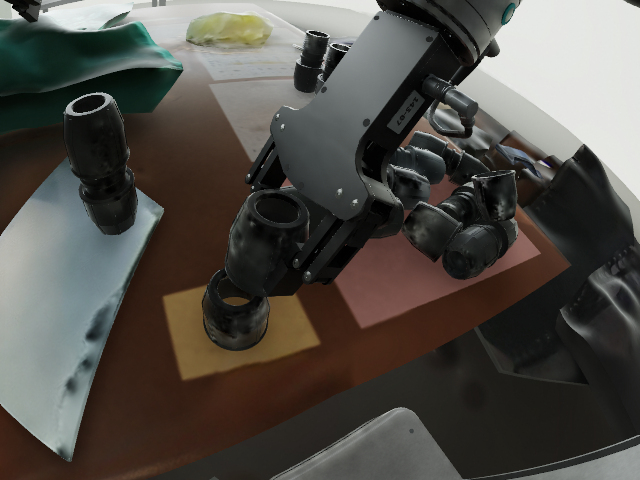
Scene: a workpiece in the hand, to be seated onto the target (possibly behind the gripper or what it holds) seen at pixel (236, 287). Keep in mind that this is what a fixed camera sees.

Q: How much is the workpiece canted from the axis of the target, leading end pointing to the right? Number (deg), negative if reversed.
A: -4.2
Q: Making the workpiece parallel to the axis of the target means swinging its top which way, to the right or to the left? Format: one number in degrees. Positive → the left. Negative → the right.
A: 4.2
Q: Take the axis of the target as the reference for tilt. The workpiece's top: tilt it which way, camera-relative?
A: Toward the camera.
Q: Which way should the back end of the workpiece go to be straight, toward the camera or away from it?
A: Toward the camera, by 6.8°.
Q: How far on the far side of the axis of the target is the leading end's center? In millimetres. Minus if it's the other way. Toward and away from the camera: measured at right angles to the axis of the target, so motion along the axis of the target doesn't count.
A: 13.2
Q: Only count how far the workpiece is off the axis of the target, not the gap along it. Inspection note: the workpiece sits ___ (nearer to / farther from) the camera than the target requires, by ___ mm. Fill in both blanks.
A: Farther from, 13.2 mm
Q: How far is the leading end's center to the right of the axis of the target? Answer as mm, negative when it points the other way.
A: 14.5
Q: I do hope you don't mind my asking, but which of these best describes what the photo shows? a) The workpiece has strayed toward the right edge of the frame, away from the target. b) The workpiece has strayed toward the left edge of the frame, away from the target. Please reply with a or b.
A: a
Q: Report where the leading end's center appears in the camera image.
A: [262, 266]
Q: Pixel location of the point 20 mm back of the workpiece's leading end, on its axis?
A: [268, 243]
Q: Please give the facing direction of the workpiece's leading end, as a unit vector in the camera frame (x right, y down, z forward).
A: [-0.29, 0.71, 0.64]
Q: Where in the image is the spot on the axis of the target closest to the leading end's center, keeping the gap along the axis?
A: [236, 282]
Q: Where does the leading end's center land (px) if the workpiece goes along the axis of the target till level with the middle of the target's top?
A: [261, 272]
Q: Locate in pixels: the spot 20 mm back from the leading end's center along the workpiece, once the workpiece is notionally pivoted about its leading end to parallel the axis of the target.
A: [265, 245]
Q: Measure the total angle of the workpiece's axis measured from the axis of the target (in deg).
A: 8.0
